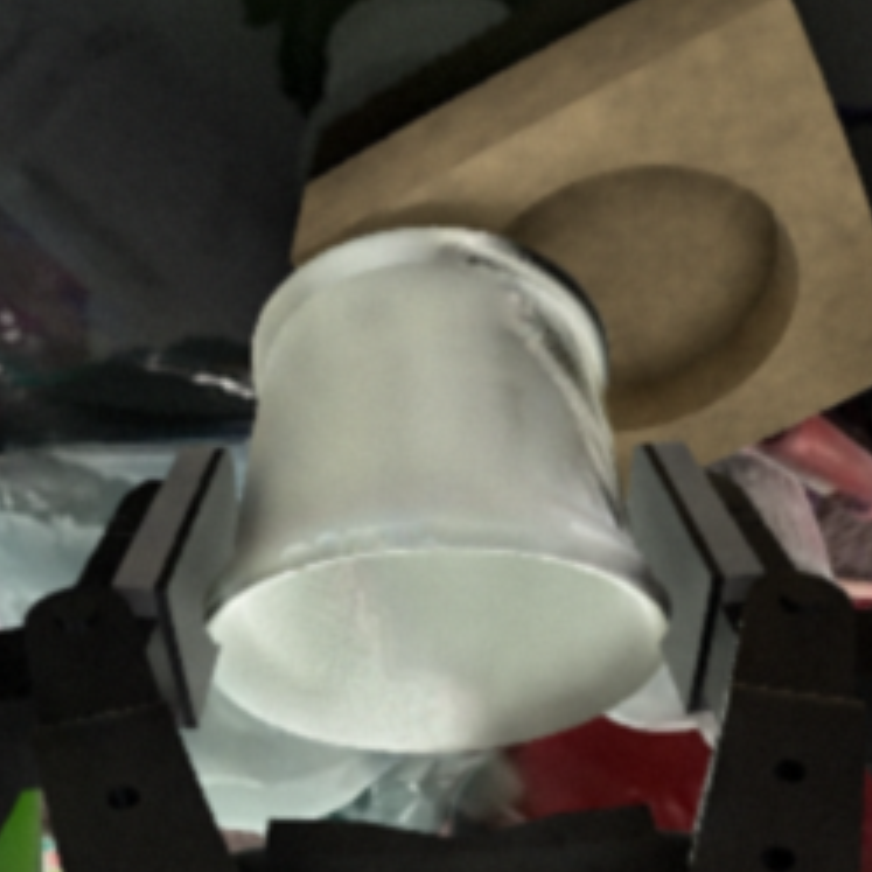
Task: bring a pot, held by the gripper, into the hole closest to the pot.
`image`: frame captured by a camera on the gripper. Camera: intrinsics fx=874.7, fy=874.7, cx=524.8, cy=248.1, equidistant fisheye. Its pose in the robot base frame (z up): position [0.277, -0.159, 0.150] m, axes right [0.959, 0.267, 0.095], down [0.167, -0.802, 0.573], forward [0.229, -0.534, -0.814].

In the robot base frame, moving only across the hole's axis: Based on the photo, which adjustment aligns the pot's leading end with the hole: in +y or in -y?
+y

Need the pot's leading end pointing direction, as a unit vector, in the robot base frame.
[0.00, 0.03, -1.00]

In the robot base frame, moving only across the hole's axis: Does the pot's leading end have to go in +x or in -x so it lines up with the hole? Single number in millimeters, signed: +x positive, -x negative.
+36.7

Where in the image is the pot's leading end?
(431, 365)

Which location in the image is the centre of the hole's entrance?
(635, 315)

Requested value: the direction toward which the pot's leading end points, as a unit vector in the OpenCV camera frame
[-0.08, -0.60, 0.80]

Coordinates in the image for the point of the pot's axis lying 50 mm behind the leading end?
(434, 605)

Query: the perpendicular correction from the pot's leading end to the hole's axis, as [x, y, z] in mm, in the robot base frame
[36.7, 13.4, 0.0]

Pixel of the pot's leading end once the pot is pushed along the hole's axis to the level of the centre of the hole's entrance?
(430, 340)

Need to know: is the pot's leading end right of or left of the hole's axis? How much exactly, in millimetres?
left, 39.0 mm

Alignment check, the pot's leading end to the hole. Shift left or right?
right
